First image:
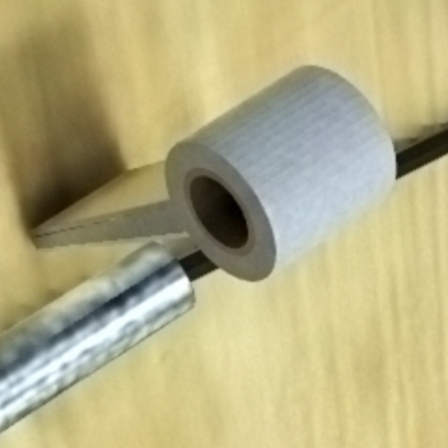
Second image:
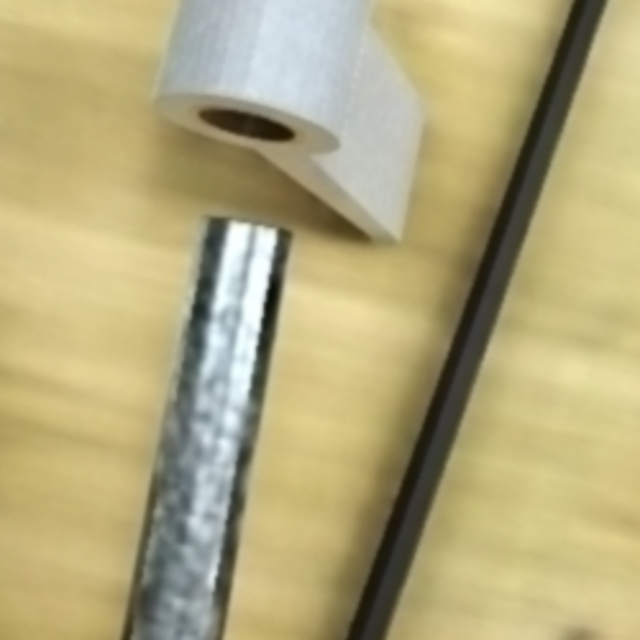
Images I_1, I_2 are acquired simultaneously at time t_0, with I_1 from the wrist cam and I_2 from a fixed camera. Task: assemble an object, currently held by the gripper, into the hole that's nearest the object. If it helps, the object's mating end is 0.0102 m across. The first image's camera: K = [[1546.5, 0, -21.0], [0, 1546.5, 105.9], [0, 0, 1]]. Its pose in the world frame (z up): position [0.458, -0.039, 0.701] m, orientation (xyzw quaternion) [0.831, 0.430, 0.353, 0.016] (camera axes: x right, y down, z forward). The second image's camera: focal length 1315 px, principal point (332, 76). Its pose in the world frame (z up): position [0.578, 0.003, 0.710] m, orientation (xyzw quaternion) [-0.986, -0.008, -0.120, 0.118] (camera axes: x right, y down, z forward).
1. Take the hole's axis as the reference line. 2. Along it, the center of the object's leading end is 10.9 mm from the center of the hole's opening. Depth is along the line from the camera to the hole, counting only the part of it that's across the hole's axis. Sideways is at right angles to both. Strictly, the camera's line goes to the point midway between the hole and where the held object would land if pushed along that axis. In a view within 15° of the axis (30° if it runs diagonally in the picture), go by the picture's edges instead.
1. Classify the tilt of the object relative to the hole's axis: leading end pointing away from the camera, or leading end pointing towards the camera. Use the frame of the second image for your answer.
Towards
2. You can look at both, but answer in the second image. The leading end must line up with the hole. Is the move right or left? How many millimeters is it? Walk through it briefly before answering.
Leading end at (247, 223), hole at (246, 125)
Gap along the axis ≈ 10.9 mm
Pushed straight in, it lands at (270, 126)
Its miss has a component of 23.0 px right
Scale that way ≈ 9.16 px/mm
Offset = 23.0 / 9.16 = 2.5 mm
Final answer: 2.5 mm left
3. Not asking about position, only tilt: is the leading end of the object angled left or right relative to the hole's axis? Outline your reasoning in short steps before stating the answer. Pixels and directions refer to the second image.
Leading end at (247, 223)
30 mm back along its center line: (195, 514)
If it were straight, that would be at (179, 514)
The difference has a component of 15.6 px right
At about 9.9 px/mm, that's 15.6 / 9.9 = 1.6 mm
Its rear end leans asin(1.6 / 30) = 3° that way, so its leading end points left
Final answer: Left
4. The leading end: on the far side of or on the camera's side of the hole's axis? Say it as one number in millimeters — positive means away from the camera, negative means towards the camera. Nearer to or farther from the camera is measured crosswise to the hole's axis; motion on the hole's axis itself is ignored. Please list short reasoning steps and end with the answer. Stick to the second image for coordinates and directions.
The second image: leading end at (247, 223), hole at (246, 125)
The first image: leading end at (171, 273), hole at (218, 212)
Let g be the gap along the axis, d the offset away from the second image's camera, and s the offset to the right in the second image
s ≈ 2.5 mm
In the second image it looks 10.2 mm out along the axis: 0.97 g + 0.23 d = 10.2
In the first image it looks 3.3 mm across the axis (down is positive): -0.59 d + 0.81 s = 3.3
Solving: g = 11.0 mm, d = -2.2 mm
Final answer: -2.2
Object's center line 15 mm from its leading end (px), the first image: (77, 333)
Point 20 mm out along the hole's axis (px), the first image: (103, 288)
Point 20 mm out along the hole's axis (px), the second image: (204, 304)
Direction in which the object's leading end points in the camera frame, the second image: [0.17, -0.97, 0.17]
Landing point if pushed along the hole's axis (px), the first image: (233, 232)
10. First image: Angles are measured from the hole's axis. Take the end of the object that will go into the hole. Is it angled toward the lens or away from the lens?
Toward the lens
